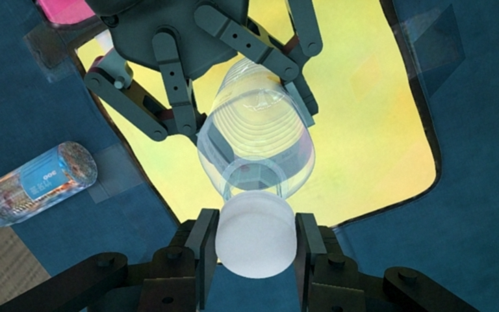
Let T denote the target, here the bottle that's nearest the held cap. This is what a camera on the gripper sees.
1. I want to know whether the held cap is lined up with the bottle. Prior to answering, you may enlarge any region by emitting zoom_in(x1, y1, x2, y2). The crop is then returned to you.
zoom_in(160, 150, 300, 290)
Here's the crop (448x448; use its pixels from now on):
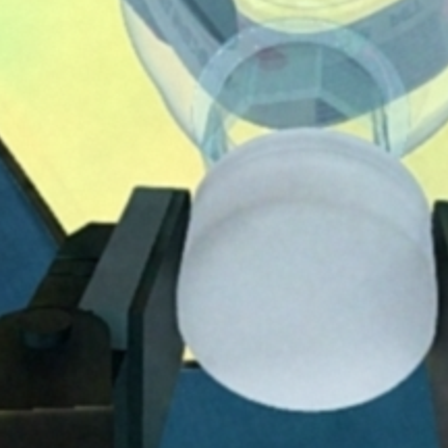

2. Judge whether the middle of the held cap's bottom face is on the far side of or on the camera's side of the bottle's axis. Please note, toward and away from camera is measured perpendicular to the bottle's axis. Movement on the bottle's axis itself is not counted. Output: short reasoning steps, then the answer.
Leading end at (310, 229), bottle at (297, 173)
Gap along the axis ≈ 6.9 mm
Pushed straight on, it lands at (311, 201)
Its miss has a component of 27.3 px away from the camera
Scale that way ≈ 6.39 px/mm
Offset = 27.3 / 6.39 = 4.3 mm
Answer: Far side

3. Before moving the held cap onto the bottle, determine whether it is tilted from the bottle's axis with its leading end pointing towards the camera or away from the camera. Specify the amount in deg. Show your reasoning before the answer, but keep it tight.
Leading end at (310, 229)
10 mm back along its center line: (307, 279)
If it were straight, that would be at (307, 274)
The difference has a component of 5.5 px away from the camera
At about 6.76 px/mm, that's 5.5 / 6.76 = 0.8 mm
Its tail end leans asin(0.8 / 10) = 5° that way, so its leading end points towards the camera
Answer: Towards, 5°

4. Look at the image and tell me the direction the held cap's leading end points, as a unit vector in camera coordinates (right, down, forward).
[0.05, -0.47, 0.88]
